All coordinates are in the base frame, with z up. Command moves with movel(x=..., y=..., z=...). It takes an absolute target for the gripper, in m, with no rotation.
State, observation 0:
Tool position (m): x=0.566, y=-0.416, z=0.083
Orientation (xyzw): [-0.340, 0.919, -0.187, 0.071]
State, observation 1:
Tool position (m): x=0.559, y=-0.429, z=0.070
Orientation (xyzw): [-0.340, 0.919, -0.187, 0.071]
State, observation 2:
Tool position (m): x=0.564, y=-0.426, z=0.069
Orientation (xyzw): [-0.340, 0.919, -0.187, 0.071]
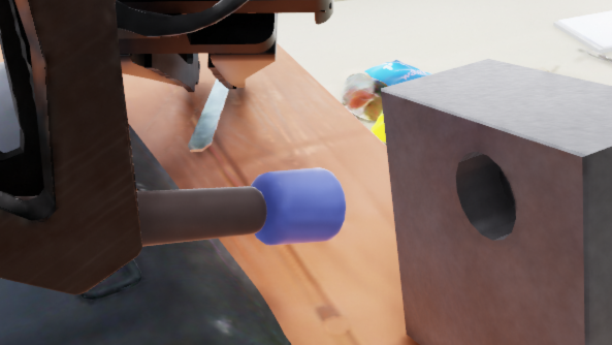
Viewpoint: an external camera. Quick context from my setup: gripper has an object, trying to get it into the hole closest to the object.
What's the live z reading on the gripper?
0.069
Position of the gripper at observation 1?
x=0.559, y=-0.429, z=0.070
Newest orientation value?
[-0.340, 0.919, -0.187, 0.071]
